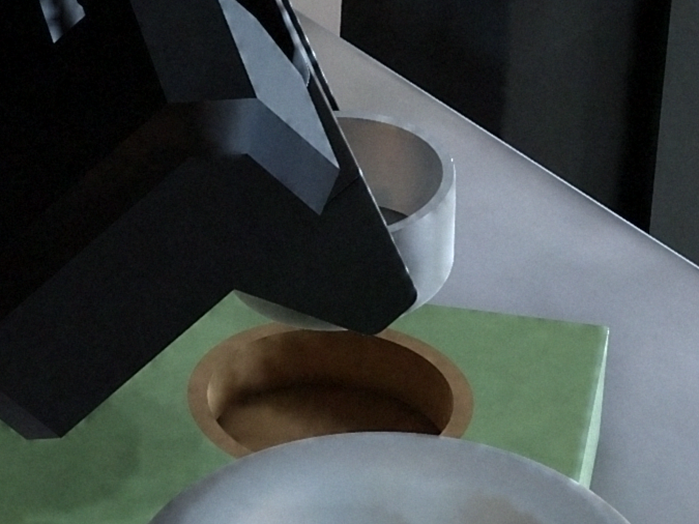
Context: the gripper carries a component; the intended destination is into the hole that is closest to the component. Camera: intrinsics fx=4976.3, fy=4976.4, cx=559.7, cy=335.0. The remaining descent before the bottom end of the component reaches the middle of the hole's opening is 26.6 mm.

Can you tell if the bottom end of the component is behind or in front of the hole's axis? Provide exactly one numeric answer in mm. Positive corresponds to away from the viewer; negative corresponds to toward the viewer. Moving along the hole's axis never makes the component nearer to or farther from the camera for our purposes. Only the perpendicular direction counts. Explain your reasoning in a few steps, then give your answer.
Bottom at [338, 269], hole at [330, 397]
Gap along the axis ≈ 26.6 mm
Pushed straight in, it lands at [331, 398]
Its miss has a component of 0.8 px toward the viewer
Scale that way ≈ 3.46 px/mm
Offset = 0.8 / 3.46 = 0.2 mm
=> -0.2

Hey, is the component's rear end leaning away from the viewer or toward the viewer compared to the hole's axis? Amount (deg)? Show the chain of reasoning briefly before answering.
If it were straight, the component would be seen about 55° from end-on
It's seen about 54° from end-on
Its rear end leans 55 - 54 = 1° toward the viewer, so its bottom points away from the viewer
=> toward, 1°

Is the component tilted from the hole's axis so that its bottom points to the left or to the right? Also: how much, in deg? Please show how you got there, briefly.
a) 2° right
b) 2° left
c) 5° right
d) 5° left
Bottom at [338, 269]
10 mm back along its center line: [336, 220]
If it were straight, that would be at [341, 219]
The difference has a component of 5.2 px to the left
At about 6.03 px/mm, that's 5.2 / 6.03 = 0.9 mm
Its rear end leans asin(0.9 / 10) = 5° that way, so its bottom points to the right
=> c
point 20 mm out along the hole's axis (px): [335, 301]
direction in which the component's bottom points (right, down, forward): [0.02, 0.80, 0.60]
